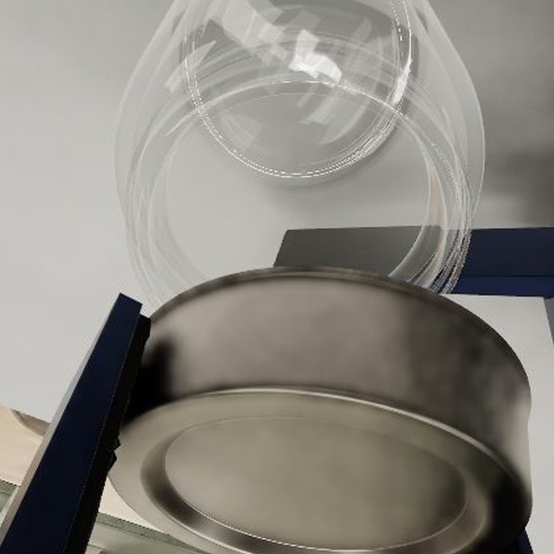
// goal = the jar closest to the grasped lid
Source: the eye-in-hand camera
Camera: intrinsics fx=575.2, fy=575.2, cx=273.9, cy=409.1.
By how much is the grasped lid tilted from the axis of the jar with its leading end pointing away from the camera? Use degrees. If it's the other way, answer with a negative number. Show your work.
If it were straight, the grasped lid would be seen about 48° from end-on
It's seen about 56° from end-on
Its rear end leans 56 - 48 = 8° away from the camera, so its leading end points towards the camera
=> -8
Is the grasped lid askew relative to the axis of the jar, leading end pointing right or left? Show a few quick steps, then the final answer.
Leading end at [320, 412]
20 mm back along its center line: [308, 508]
If it were straight, that would be at [322, 500]
The difference has a component of 14.4 px left
At about 5.93 px/mm, that's 14.4 / 5.93 = 2.4 mm
Its rear end leans asin(2.4 / 20) = 7° that way, so its leading end points right
=> right
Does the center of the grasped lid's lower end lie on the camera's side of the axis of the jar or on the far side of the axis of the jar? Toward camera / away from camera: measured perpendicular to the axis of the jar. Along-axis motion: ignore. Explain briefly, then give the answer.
Leading end at [320, 412], jar at [295, 257]
Gap along the axis ≈ 15.7 mm
Pushed straight on, it lands at [318, 357]
Its miss has a component of 99.3 px away from the camera
Scale that way ≈ 4.15 px/mm
Offset = 99.3 / 4.15 = 23.9 mm
=> far side
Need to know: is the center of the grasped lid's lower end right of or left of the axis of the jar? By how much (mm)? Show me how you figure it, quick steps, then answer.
Leading end at [320, 412], jar at [295, 257]
Gap along the axis ≈ 15.7 mm
Pushed straight on, it lands at [318, 357]
Its miss has a component of 22.1 px right
Scale that way ≈ 5.17 px/mm
Offset = 22.1 / 5.17 = 4.3 mm
=> 4.3 mm right
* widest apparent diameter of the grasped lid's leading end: 402 px
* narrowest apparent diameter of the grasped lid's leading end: 232 px
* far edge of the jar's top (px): [298, 380]
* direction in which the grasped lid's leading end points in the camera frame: [0.15, -0.82, 0.55]
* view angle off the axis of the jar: 32°
